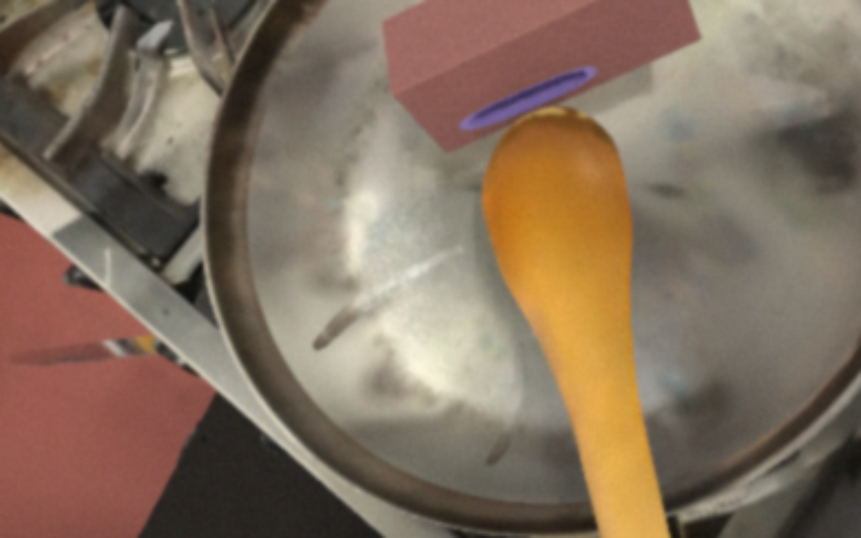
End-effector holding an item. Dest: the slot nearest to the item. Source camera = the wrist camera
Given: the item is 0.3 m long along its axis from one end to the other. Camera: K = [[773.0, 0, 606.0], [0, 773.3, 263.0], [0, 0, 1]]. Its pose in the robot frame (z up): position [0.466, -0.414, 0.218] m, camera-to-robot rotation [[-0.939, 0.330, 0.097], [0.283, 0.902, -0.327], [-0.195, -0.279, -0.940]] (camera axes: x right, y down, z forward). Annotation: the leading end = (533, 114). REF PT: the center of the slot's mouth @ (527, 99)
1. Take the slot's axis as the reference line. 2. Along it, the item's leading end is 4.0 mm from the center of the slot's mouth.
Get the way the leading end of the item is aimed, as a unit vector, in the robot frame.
[-0.01, -0.97, -0.25]
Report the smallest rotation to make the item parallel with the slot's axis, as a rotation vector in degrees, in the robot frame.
[-2, 0, 0]
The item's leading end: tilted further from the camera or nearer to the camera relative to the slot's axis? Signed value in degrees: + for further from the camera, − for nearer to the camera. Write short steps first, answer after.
If it were straight, the item would be seen about 47° from end-on
It's seen about 45° from end-on
Its back end leans 47 - 45 = 2° nearer to the camera, so its leading end points further from the camera
So: 2
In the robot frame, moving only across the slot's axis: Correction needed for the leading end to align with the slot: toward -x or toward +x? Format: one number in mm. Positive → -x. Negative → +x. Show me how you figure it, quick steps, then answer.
Move to the right ≈ -0.7 mm, along [-0.99, 0.03, -0.16]
Move further from the camera ≈ -3.4 mm, along [0.16, 0.21, -0.96]
x: -0.7 × -0.99 + -3.4 × 0.16 = 0.1 mm
So: -0.1
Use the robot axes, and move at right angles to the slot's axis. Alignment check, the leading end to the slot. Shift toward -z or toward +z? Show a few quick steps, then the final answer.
Move to the right ≈ -0.7 mm, along [-0.99, 0.03, -0.16]
Move further from the camera ≈ -3.4 mm, along [0.16, 0.21, -0.96]
z: -0.7 × -0.16 + -3.4 × -0.96 = 3.4 mm
So: +z
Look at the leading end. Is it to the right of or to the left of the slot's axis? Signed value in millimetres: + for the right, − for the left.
0.7
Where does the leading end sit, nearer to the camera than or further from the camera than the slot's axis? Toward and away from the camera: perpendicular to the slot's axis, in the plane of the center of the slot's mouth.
Further
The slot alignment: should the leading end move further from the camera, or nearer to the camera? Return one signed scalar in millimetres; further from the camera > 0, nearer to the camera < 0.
-3.4
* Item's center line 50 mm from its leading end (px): (562, 235)
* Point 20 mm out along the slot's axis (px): (539, 145)
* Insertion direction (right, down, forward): [-0.24, -0.82, 0.52]
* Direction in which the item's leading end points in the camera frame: [-0.22, -0.81, 0.55]
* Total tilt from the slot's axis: 2°
